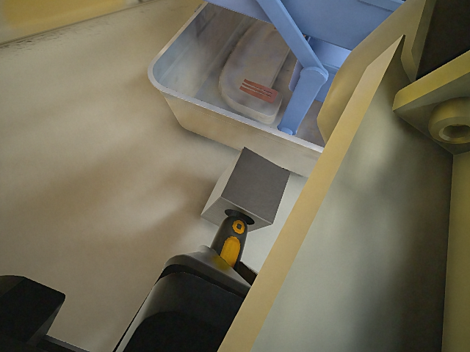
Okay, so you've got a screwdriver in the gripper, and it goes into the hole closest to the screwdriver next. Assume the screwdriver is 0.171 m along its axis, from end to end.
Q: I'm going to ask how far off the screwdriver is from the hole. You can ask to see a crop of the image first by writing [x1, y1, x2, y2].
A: [190, 170, 290, 270]
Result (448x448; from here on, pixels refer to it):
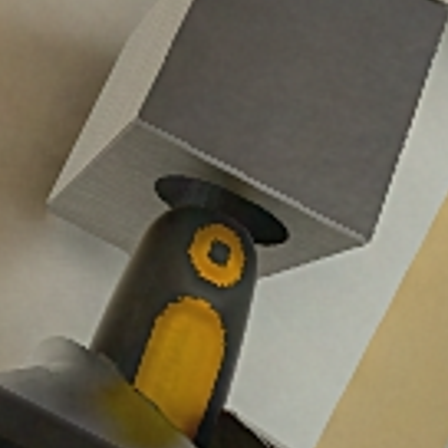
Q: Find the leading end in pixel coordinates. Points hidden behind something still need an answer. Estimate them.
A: (209, 223)
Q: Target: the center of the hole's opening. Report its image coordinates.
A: (220, 211)
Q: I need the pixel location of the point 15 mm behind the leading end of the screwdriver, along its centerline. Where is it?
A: (172, 329)
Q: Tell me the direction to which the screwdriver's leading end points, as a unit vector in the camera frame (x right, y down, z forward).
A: [0.30, -0.72, 0.62]
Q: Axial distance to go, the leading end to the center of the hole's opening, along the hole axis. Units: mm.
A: 2 mm
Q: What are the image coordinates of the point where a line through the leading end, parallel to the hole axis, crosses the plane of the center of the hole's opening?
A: (215, 210)
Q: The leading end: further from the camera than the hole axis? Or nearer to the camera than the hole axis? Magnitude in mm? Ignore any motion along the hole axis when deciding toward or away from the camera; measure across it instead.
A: 0 mm
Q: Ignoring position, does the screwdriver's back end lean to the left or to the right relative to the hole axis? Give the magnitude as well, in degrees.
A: 3° right
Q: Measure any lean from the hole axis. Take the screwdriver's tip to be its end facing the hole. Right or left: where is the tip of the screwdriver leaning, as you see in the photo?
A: left
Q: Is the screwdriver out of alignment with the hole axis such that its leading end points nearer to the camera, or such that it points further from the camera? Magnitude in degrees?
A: 12° further
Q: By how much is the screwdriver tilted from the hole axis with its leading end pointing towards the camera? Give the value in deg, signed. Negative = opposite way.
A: -12
